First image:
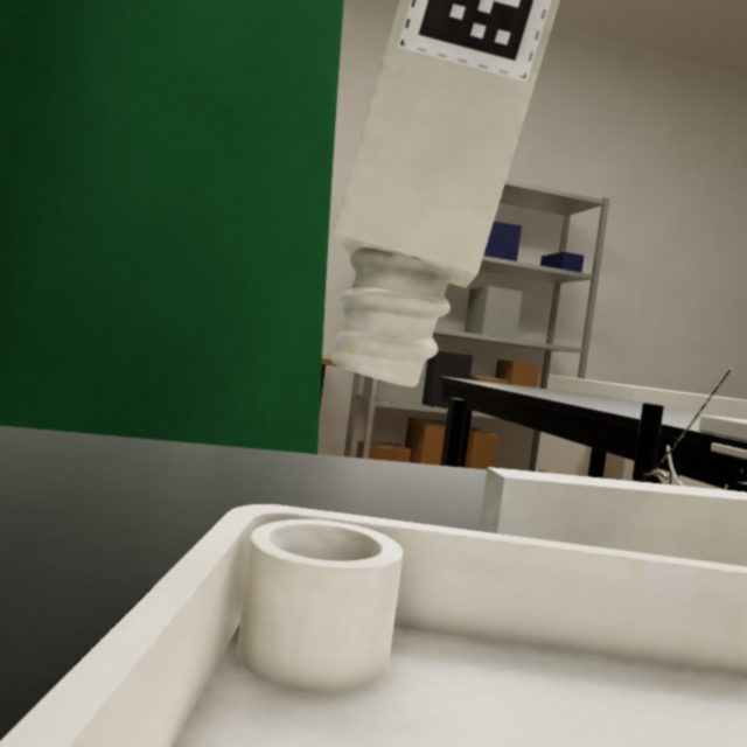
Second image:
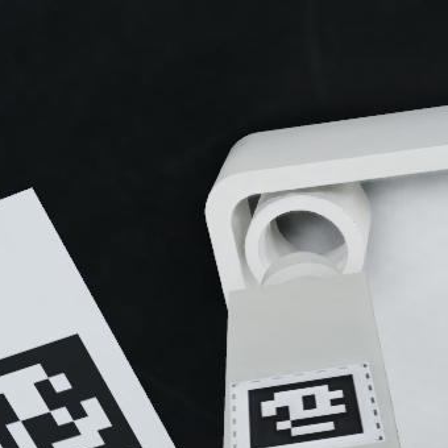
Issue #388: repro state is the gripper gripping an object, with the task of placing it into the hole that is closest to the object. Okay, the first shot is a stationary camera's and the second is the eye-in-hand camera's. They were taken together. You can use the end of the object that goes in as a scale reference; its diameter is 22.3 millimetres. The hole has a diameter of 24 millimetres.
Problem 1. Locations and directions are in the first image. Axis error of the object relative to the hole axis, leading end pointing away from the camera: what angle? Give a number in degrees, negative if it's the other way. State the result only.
1
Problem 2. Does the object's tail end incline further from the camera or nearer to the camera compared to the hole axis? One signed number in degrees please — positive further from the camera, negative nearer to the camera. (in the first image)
-1
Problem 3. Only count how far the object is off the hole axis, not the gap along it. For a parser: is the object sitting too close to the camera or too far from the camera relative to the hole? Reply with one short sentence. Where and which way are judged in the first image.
It is too far from the camera.
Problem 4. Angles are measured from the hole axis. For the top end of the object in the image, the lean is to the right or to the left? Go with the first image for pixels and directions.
right
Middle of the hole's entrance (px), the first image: (325, 540)
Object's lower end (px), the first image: (373, 375)
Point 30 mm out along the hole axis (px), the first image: (343, 402)
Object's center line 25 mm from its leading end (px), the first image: (405, 267)
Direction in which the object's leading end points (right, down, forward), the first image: [-0.28, 0.96, 0.06]
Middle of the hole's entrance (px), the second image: (302, 251)
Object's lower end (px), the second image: (302, 287)
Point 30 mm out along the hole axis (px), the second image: (288, 303)
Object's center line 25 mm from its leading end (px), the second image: (306, 338)
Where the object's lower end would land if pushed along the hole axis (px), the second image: (318, 225)
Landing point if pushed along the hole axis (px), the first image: (353, 534)
